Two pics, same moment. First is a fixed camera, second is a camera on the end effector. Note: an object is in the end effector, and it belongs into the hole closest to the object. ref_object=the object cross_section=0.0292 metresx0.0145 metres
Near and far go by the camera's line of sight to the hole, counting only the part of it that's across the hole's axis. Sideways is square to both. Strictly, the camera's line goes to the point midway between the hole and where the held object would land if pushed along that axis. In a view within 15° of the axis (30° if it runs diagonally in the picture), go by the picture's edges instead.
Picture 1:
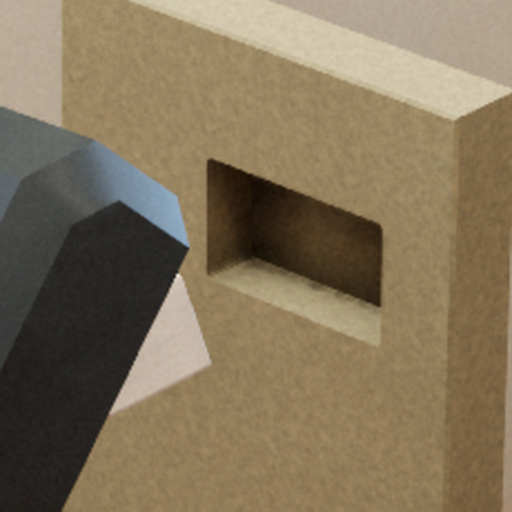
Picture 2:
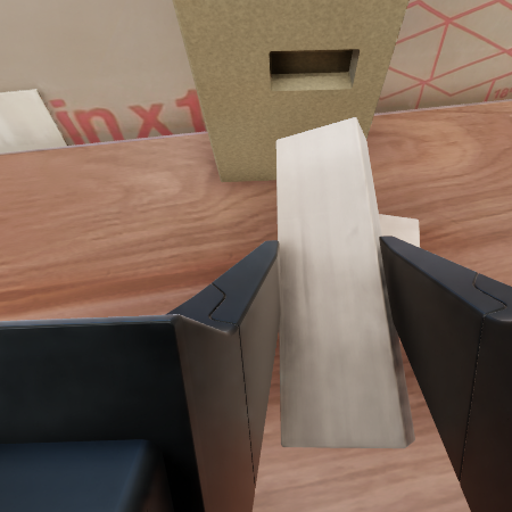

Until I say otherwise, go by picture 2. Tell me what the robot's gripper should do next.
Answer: Roll the object 24° clockwise, as seen from its tail end. Then push it straight in.
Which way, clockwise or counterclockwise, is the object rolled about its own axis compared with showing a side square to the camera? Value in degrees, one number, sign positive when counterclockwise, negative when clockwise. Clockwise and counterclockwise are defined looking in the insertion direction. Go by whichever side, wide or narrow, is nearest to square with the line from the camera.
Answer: 16
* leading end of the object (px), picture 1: [133, 327]
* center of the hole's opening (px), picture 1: [292, 251]
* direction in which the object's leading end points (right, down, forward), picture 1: [0.70, -0.29, 0.65]
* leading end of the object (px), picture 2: [321, 139]
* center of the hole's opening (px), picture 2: [313, 71]
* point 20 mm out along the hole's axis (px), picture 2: [317, 108]
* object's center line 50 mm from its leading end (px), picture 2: [333, 278]
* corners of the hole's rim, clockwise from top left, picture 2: [268, 51], [360, 49], [352, 88], [270, 91]
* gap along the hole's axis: 35 mm
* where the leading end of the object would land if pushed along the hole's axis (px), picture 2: [312, 71]
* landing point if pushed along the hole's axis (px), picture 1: [291, 250]
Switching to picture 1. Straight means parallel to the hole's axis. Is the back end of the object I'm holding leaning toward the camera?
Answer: No.
